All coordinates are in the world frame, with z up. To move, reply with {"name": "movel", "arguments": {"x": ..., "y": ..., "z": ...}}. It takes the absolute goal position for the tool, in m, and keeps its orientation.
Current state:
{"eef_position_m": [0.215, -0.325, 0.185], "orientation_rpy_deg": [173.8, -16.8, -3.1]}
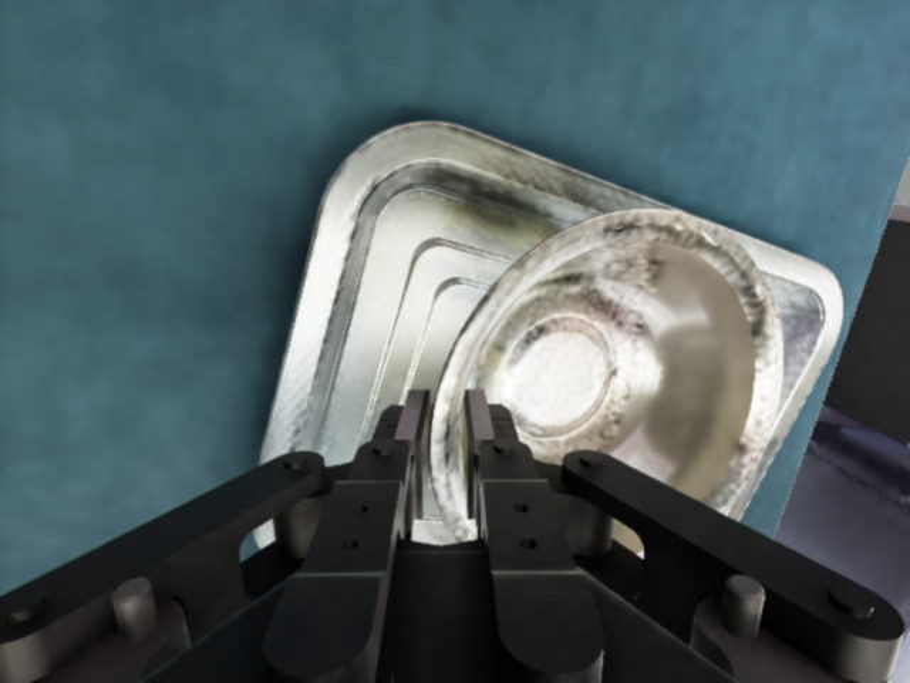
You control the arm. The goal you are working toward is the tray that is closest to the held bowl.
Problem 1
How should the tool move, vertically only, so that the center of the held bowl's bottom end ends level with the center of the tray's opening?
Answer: {"name": "movel", "arguments": {"x": 0.215, "y": -0.325, "z": 0.180}}
